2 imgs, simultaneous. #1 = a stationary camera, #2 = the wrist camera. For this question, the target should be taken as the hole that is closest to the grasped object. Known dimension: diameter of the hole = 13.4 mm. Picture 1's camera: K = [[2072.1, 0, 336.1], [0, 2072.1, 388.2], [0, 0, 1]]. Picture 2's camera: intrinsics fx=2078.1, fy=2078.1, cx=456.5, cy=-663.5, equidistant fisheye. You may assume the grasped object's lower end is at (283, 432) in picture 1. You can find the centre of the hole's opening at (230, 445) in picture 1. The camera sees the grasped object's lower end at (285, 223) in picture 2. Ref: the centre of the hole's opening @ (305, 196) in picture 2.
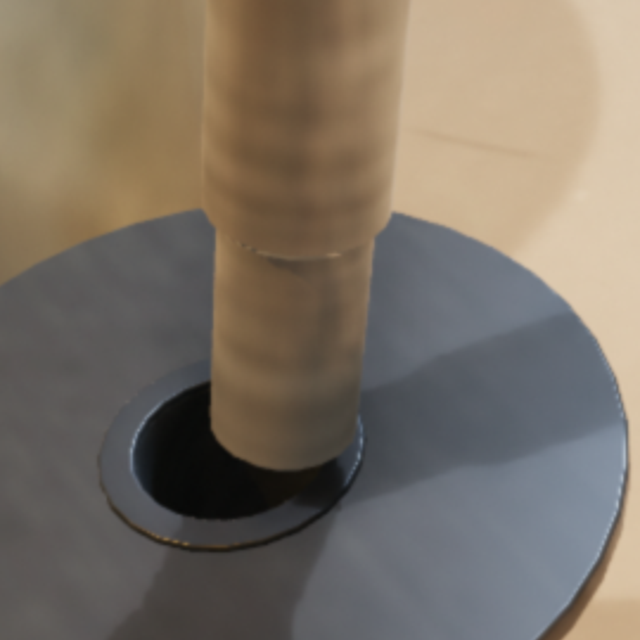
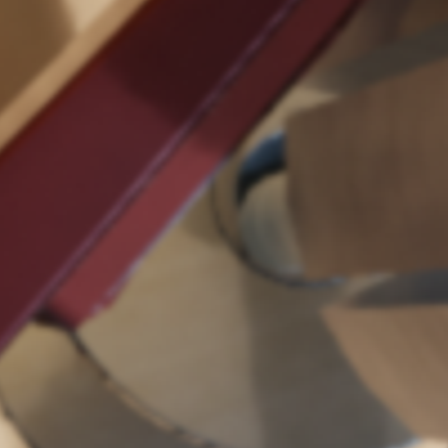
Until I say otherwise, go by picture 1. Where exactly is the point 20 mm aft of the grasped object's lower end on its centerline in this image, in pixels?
(297, 187)
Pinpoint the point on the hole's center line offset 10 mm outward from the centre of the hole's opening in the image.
(208, 342)
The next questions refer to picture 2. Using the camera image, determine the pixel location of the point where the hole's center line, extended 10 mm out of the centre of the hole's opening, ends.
(328, 170)
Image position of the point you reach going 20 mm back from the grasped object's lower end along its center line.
(347, 212)
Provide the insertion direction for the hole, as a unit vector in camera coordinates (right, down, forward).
[-0.29, 0.60, 0.74]
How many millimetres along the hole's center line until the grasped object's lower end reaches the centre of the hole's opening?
3 mm
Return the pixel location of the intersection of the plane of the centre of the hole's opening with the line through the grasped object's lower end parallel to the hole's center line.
(278, 230)
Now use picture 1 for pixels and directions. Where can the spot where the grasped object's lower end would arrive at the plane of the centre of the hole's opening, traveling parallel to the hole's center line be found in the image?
(288, 463)
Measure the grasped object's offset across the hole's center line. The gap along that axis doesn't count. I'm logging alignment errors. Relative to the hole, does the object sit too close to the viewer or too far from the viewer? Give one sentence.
It sits too close to the viewer.
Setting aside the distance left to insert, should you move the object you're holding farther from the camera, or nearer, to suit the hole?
Farther
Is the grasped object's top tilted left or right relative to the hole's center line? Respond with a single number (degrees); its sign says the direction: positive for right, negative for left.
+11
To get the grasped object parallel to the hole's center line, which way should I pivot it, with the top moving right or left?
Left
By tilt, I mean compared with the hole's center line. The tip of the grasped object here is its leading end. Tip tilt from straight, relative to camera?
3° toward the camera.
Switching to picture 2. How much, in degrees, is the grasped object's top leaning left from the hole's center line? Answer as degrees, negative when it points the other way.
-4
